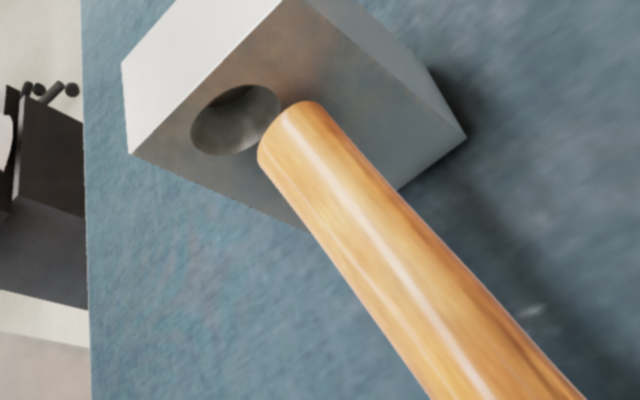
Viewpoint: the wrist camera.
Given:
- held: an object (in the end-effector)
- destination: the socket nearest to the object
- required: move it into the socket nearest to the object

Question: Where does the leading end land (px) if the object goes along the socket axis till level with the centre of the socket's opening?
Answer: (282, 114)
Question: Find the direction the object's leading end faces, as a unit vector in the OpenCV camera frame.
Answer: [-0.48, -0.59, 0.65]
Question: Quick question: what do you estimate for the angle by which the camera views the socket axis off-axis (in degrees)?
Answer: 43
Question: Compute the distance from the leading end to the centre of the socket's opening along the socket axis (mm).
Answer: 10.0
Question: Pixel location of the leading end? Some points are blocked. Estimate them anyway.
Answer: (289, 134)
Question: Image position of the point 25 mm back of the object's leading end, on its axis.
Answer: (325, 177)
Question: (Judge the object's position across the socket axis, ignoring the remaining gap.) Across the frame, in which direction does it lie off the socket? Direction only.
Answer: right
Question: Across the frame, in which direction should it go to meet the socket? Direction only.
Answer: left
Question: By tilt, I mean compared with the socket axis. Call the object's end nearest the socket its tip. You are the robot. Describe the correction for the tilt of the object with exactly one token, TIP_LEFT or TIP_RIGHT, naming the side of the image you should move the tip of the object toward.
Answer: TIP_RIGHT
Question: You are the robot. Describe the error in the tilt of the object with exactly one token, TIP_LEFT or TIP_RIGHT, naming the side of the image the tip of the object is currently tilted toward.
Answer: TIP_LEFT
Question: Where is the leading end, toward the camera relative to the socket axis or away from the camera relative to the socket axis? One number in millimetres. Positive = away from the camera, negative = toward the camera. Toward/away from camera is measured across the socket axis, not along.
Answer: 2.4
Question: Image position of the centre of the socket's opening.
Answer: (235, 122)
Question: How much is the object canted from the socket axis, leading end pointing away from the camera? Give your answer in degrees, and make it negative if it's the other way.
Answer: 6
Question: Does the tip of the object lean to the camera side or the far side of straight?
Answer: It leans to the far side, by 6°.
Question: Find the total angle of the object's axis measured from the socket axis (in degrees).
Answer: 16
